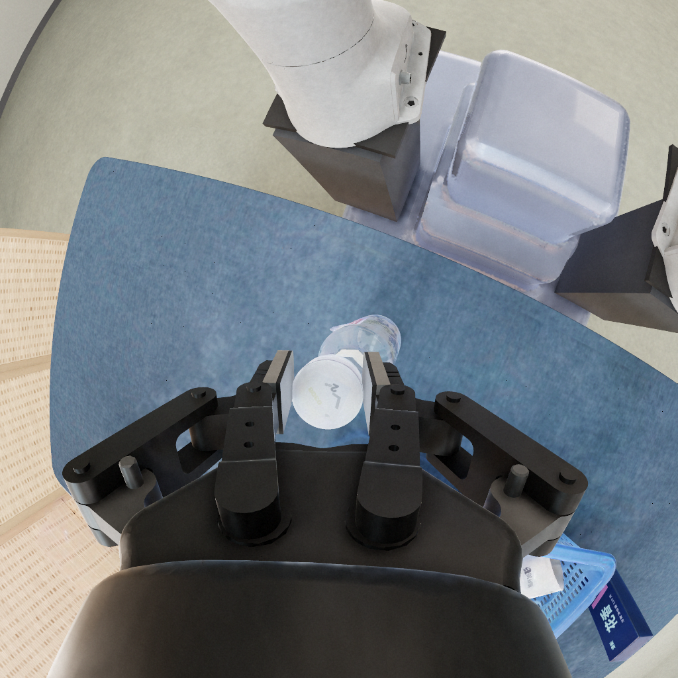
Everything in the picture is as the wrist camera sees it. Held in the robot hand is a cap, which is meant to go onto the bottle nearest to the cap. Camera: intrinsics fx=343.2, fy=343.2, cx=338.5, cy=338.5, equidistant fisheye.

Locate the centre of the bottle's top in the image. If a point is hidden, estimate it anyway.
(344, 374)
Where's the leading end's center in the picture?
(330, 386)
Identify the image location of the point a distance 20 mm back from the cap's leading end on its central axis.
(326, 394)
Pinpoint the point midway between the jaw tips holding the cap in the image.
(327, 376)
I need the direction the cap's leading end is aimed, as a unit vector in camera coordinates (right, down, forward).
[0.07, -0.06, 1.00]
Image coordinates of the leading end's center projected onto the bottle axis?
(329, 391)
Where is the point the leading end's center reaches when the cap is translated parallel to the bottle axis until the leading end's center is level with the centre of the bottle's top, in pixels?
(345, 370)
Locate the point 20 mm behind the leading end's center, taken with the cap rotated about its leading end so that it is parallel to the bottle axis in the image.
(320, 397)
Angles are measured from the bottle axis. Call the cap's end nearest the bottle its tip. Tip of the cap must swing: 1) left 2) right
2
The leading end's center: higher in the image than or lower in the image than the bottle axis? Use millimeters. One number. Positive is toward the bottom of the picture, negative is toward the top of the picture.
-2.6
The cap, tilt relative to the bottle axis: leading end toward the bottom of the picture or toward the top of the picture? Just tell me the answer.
down
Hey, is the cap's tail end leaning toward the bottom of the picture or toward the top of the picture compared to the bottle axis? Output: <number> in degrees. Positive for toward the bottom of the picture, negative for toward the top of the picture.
-4
